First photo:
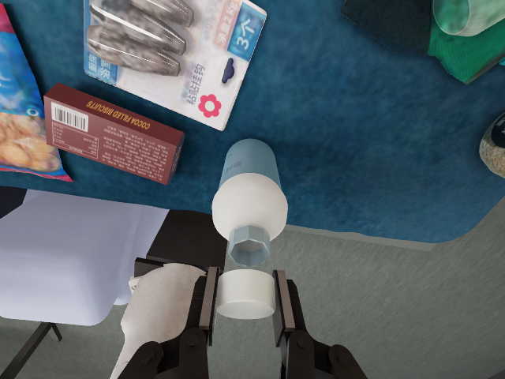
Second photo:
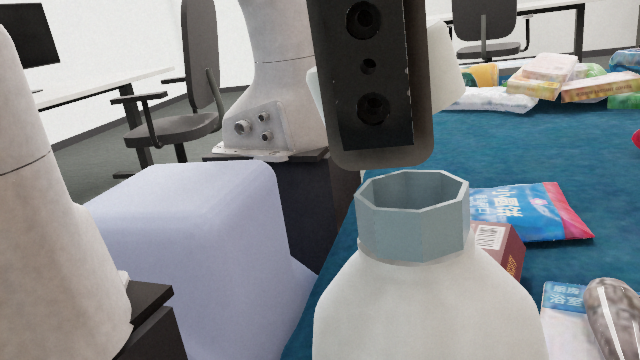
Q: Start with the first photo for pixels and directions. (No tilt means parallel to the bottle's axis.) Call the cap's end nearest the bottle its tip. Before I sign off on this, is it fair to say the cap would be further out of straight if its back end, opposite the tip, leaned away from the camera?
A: Yes
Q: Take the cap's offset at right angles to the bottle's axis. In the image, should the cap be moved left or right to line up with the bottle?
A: Right
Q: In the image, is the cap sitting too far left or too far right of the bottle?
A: Left
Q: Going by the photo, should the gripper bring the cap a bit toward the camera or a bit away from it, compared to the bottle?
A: A bit toward the camera, 2.4 mm.
